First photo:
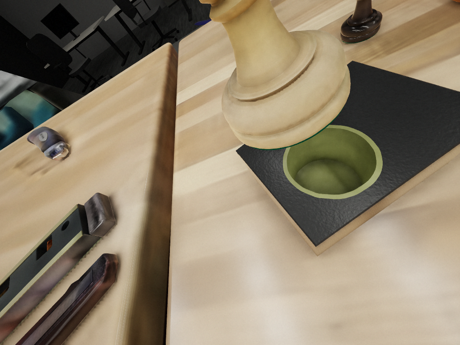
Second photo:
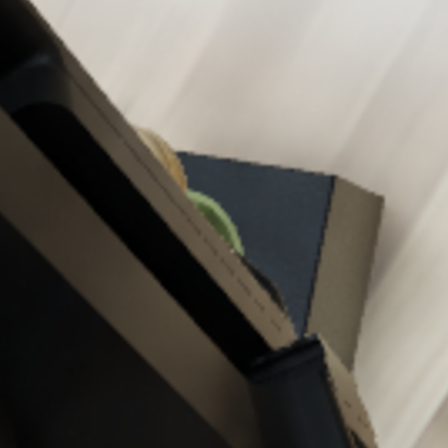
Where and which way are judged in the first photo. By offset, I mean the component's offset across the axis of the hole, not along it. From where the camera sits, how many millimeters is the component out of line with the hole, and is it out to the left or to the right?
11.8 mm, to the left
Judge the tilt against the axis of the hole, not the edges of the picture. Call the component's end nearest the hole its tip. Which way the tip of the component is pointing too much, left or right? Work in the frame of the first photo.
It points too much to the right.
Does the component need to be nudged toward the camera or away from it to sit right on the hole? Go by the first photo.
Away from it
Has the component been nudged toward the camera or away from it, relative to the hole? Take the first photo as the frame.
Toward it
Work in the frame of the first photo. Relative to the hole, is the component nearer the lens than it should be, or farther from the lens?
Nearer
